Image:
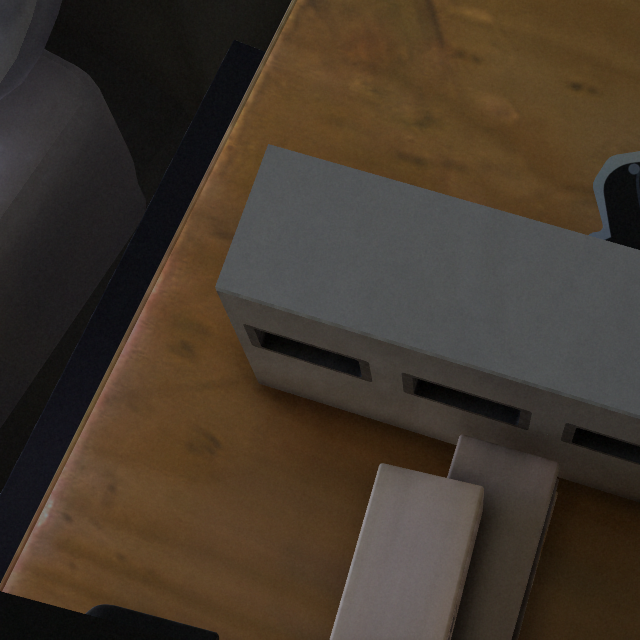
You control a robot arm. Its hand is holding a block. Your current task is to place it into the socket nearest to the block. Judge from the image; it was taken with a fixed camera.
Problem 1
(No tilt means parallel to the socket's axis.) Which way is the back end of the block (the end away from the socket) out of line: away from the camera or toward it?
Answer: Toward it
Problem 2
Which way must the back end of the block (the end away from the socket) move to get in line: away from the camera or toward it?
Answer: Away from the camera
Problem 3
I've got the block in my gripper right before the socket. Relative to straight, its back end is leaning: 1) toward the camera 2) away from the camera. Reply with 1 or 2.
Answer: 1
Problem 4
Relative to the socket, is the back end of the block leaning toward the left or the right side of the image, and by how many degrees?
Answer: Toward the right side, 3 degrees
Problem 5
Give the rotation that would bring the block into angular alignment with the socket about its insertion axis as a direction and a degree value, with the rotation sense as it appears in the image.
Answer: clockwise 3 deg
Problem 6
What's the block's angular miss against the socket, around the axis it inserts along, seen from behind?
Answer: 3 degrees counterclockwise
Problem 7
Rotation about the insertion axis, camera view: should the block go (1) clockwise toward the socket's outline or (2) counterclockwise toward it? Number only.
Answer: 1
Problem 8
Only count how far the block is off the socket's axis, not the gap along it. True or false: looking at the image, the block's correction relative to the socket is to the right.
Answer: True
